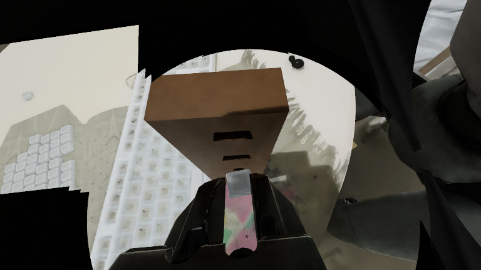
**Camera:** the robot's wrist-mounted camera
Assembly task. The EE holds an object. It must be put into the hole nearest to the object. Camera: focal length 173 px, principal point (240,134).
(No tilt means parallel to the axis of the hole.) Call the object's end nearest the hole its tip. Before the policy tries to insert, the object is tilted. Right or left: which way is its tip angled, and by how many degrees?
Left, 8 degrees
